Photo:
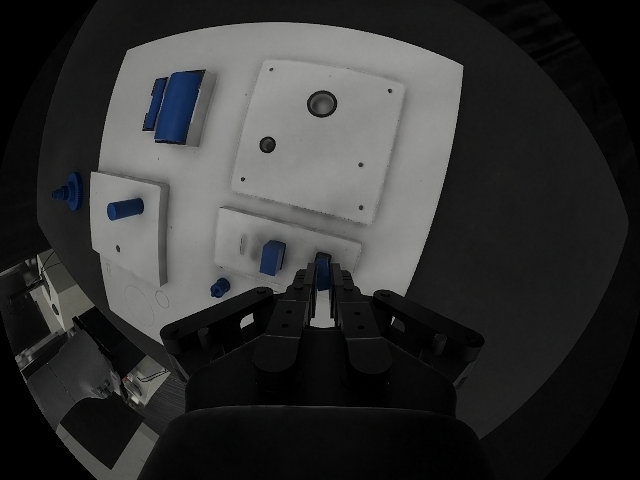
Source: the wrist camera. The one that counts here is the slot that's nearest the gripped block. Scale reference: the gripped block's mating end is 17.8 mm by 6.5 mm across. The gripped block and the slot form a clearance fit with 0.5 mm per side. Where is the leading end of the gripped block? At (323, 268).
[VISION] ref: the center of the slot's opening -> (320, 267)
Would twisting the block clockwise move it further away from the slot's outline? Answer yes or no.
No
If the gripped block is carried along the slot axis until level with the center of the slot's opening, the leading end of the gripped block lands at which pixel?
(324, 267)
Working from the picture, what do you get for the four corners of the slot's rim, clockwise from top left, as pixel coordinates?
(319, 254), (328, 257), (322, 279), (313, 277)
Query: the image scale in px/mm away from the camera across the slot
1.2
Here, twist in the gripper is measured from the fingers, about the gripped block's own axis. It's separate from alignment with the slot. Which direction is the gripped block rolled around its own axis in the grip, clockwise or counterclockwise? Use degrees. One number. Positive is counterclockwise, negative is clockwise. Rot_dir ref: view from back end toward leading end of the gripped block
14
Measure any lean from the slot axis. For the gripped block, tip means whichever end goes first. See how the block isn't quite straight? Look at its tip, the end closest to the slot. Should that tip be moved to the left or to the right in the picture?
Right
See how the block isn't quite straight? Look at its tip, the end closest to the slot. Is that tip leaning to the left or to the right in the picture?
Left
